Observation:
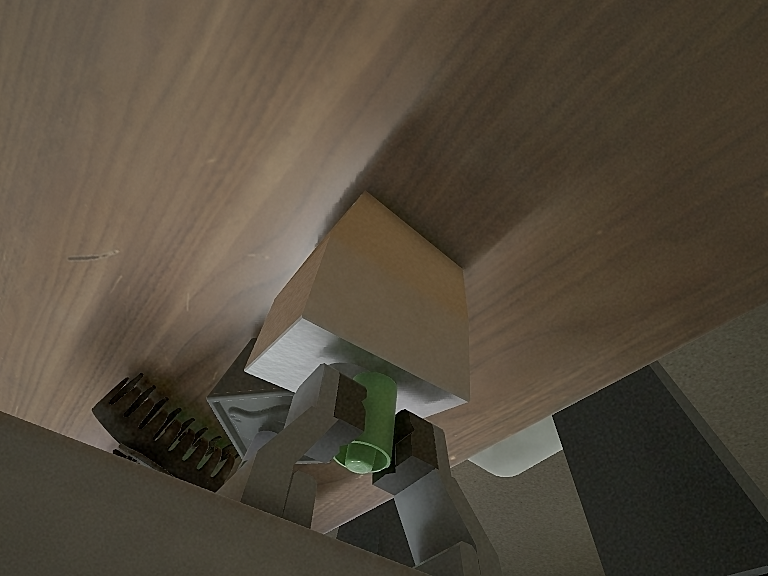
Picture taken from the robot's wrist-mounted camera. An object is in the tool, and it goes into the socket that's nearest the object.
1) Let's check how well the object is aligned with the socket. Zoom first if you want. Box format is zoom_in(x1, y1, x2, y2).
zoom_in(310, 320, 500, 510)
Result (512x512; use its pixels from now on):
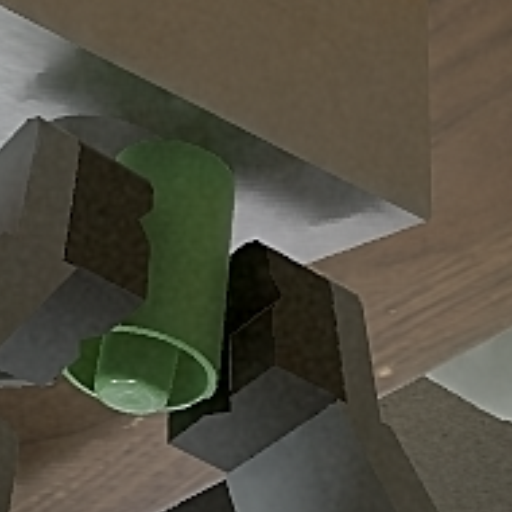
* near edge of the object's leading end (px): (183,140)
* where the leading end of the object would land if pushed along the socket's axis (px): (176,159)

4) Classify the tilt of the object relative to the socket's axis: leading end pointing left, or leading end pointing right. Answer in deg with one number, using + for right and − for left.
+2

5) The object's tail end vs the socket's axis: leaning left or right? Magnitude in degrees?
2 degrees left
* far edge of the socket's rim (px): (101,184)
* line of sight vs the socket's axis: 63 degrees
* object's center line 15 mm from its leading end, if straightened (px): (153,301)

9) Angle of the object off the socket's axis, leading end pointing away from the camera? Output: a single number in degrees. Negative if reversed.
+10

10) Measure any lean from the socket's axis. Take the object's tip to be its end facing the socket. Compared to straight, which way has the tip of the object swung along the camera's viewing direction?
Away from the camera
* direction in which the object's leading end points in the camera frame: [0.14, -0.61, 0.78]
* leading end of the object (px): (173,179)
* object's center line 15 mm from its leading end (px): (151,290)
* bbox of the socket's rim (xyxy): [34, 115, 176, 186]

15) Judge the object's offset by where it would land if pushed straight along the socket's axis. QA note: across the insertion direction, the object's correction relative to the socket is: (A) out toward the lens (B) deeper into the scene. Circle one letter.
B

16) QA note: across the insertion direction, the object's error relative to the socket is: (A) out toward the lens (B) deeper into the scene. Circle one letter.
A
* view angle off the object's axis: 54 degrees
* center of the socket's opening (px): (105,152)

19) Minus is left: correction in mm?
-8.9 mm

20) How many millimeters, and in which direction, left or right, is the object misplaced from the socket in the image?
8.9 mm, right
